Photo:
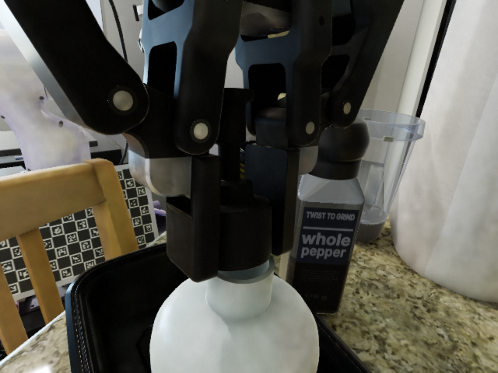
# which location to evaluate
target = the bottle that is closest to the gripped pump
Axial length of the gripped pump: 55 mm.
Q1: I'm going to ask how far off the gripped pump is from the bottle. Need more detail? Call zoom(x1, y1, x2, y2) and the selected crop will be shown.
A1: zoom(90, 40, 370, 320)
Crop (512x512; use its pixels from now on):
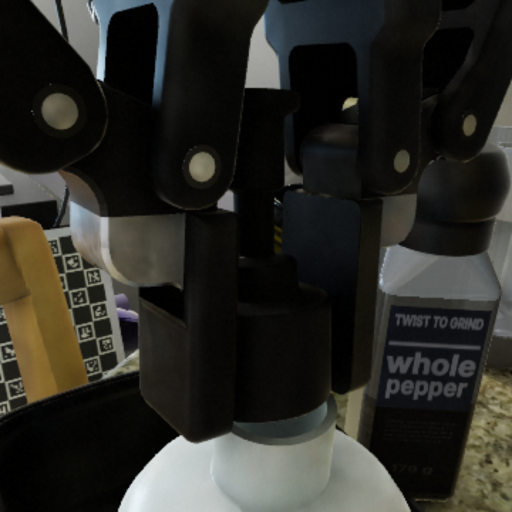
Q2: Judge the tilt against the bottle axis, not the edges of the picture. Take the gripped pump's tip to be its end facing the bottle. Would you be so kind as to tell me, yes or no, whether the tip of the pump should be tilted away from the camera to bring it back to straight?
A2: Yes
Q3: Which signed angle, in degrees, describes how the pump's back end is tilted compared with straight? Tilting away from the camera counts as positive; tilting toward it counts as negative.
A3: +11°
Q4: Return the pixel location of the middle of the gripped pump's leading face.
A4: (258, 390)
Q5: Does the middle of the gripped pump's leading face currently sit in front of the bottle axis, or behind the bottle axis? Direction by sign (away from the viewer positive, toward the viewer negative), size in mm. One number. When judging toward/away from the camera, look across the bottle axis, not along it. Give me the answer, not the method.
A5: -0.4
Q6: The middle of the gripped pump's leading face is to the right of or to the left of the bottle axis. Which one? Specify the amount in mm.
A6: 3.6 mm left
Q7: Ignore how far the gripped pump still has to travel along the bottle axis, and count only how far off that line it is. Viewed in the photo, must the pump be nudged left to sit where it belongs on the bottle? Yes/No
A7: No
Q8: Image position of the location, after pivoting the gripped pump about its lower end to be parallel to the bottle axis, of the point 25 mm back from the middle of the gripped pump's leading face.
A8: (264, 271)
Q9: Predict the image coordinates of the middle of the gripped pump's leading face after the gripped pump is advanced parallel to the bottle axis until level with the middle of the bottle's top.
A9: (257, 403)
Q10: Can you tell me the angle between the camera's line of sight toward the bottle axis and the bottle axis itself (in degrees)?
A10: 54
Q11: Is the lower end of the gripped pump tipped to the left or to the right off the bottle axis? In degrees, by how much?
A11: 4 degrees right
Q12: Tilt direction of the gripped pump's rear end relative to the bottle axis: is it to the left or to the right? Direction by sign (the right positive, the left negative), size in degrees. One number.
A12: -4
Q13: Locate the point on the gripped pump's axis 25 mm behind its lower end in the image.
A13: (256, 263)
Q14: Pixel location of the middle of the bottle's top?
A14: (275, 403)
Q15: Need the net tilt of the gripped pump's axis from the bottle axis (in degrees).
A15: 12
